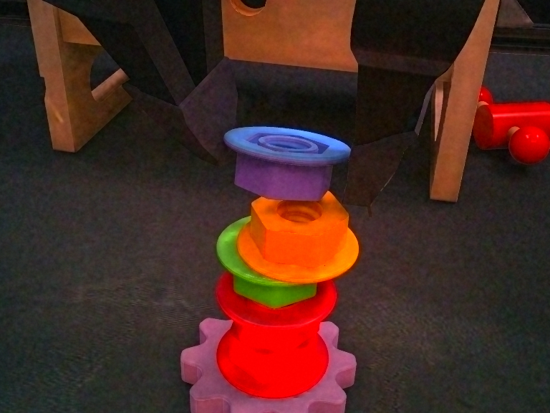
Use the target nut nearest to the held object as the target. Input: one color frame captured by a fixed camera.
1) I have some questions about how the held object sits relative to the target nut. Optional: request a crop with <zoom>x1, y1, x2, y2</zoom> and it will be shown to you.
<zoom>200, 70, 420, 290</zoom>
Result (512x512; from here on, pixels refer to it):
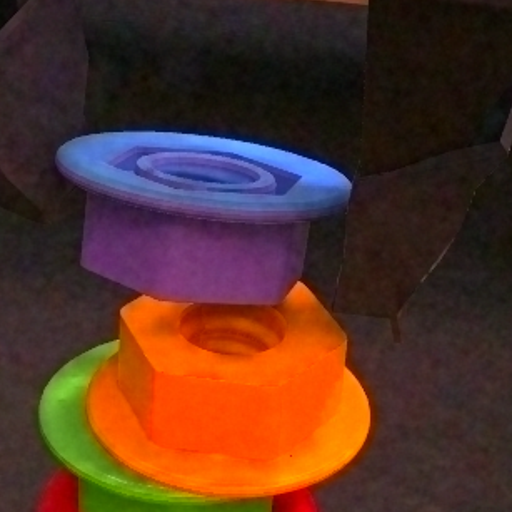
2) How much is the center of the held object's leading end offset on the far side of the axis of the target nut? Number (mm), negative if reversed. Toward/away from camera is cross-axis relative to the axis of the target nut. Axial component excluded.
+4.0
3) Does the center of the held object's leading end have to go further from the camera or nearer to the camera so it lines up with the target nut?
Nearer
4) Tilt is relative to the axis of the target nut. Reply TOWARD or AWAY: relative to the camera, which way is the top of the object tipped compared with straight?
AWAY
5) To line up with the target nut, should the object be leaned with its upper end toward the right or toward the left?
Its upper end should be leaned toward the left.
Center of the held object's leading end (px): (192, 270)
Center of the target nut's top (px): (232, 323)
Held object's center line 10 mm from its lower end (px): (203, 188)
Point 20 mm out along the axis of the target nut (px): (242, 168)
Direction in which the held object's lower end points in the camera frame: [-0.12, 0.94, 0.32]
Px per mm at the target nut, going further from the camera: 4.5
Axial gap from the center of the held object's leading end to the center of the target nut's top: 4.4 mm
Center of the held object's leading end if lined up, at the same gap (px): (234, 290)
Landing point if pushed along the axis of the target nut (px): (191, 302)
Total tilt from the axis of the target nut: 14°
